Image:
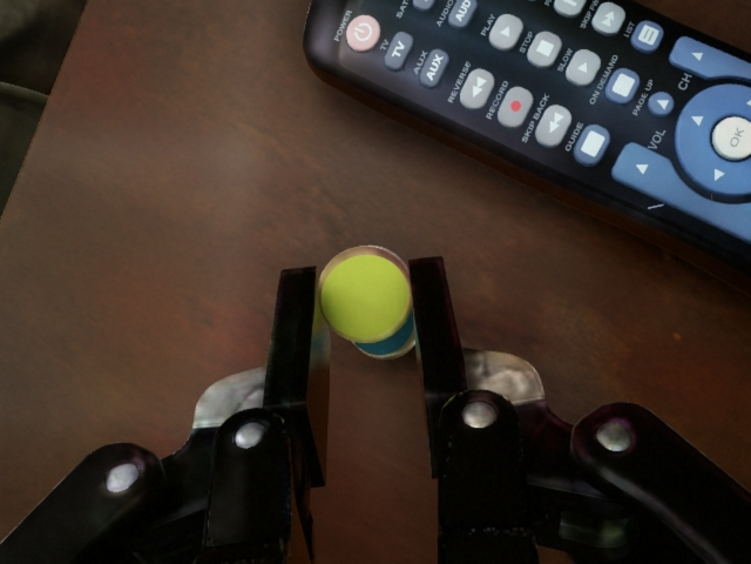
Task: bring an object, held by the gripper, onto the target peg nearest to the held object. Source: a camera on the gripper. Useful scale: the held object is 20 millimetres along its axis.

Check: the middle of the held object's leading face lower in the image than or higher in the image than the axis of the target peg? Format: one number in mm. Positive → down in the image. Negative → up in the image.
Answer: -4.7
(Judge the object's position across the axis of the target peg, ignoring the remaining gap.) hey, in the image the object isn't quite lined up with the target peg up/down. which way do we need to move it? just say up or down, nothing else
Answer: down
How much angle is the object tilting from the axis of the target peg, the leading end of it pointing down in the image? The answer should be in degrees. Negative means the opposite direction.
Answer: -11
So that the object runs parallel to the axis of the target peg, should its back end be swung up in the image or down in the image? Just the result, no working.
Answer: up
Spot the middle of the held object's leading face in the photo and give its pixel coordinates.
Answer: [369, 288]
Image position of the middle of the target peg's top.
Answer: [382, 315]
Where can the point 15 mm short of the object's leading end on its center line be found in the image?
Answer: [366, 293]
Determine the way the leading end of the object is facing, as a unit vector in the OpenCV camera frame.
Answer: [0.04, -0.05, 1.00]
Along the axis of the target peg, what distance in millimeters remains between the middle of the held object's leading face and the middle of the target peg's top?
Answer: Can't tell exactly when looking along the axis: about 5 to 24 mm. A look from the side would help.
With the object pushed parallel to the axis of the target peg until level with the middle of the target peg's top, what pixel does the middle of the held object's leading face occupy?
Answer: [372, 295]
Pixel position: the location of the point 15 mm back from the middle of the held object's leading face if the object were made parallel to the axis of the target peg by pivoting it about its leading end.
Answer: [365, 278]
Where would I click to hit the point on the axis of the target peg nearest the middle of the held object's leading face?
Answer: [380, 310]
